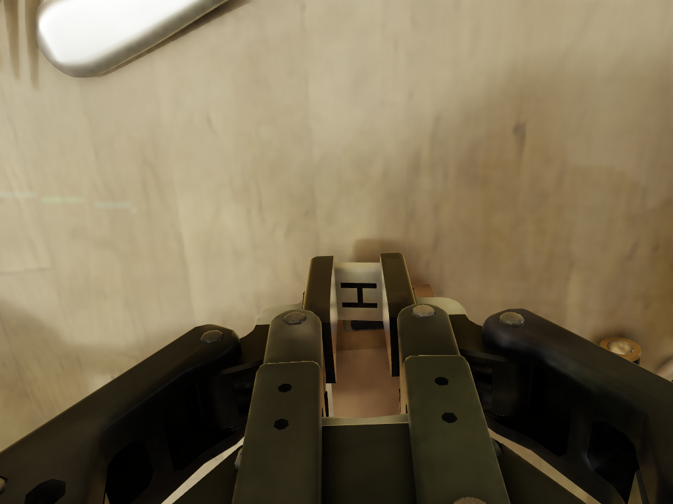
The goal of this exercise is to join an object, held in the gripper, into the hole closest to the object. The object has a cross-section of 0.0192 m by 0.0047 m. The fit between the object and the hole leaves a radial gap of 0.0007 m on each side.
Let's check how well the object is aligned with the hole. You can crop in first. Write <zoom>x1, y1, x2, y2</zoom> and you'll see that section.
<zoom>280, 180, 470, 370</zoom>
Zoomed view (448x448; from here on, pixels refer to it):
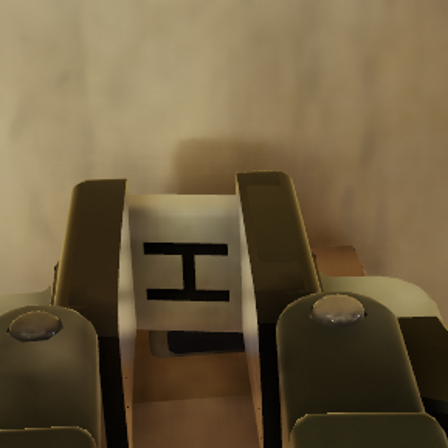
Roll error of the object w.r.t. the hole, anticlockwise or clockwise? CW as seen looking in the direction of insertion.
clockwise
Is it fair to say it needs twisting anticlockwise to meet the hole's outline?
Yes
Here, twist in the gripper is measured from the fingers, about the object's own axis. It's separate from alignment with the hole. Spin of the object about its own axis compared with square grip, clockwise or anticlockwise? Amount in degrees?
8° clockwise
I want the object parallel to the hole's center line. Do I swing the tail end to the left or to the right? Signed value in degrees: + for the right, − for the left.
0
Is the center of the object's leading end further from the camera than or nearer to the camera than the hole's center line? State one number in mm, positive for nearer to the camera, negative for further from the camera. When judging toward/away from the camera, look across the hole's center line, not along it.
+0.3
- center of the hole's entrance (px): x=241, y=337
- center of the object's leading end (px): x=190, y=325
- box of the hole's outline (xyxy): [166, 320, 319, 354]
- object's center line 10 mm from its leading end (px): x=187, y=262
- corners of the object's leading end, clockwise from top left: x=125, y=314, x=260, y=318, x=258, y=336, x=119, y=332
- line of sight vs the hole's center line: 58°
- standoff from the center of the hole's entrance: 2.4 mm
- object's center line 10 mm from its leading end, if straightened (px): x=187, y=261
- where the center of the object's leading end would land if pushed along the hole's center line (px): x=191, y=339
